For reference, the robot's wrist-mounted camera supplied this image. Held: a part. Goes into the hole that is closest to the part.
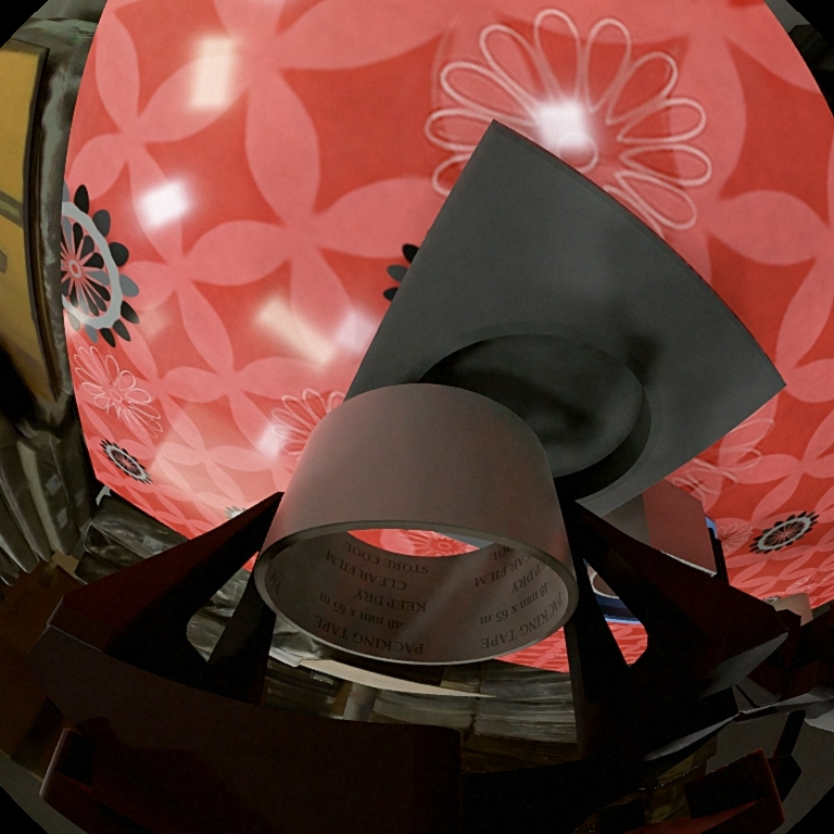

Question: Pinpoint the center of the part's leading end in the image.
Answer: (424, 492)

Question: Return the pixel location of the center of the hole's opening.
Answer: (527, 441)

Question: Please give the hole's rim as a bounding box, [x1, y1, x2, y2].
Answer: [403, 334, 650, 507]

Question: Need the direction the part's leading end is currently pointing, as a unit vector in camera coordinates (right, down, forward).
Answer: [0.07, -0.59, 0.81]

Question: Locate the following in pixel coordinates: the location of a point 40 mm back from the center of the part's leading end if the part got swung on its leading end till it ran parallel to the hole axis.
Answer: (398, 608)

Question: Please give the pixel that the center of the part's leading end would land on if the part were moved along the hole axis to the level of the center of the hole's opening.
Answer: (433, 445)

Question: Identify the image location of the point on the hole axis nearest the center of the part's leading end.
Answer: (527, 490)

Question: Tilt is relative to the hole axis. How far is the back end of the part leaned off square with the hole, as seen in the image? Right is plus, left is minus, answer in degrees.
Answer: 7°

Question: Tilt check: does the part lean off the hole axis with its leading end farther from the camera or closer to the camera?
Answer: farther

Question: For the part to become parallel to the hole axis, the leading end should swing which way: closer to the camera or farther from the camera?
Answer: closer

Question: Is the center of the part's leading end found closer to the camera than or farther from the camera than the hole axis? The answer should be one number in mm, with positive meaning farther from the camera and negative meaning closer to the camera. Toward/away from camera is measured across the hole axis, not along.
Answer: 8

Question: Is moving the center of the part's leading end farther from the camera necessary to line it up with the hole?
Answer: no
